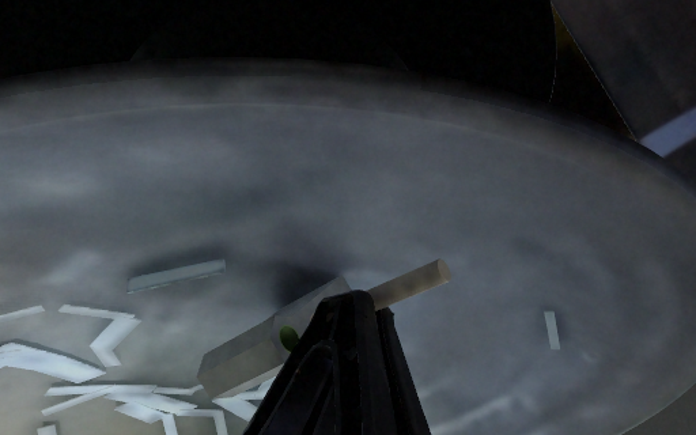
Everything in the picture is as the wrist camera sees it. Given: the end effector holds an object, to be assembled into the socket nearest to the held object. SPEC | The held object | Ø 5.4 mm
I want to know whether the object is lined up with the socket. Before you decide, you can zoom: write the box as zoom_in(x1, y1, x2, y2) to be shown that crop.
zoom_in(210, 225, 420, 435)
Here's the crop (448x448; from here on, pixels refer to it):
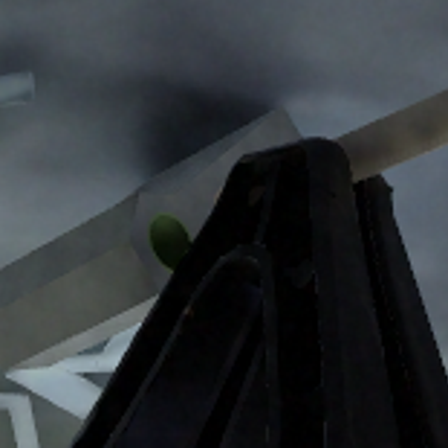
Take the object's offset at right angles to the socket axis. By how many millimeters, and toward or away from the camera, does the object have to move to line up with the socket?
3.2 mm away from the camera.
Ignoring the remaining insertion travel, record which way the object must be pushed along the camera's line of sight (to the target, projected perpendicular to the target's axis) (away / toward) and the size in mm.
Away, 3.2 mm
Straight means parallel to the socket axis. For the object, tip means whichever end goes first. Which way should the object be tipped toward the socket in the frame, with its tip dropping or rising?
dropping
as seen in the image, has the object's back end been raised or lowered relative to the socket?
it's been lowered.
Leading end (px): (228, 210)
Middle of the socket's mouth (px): (171, 242)
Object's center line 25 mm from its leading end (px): (400, 136)
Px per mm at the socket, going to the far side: 5.3
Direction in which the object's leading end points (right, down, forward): [-0.77, 0.41, 0.49]
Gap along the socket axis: 12.6 mm
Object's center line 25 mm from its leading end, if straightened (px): (394, 123)
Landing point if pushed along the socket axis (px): (154, 248)
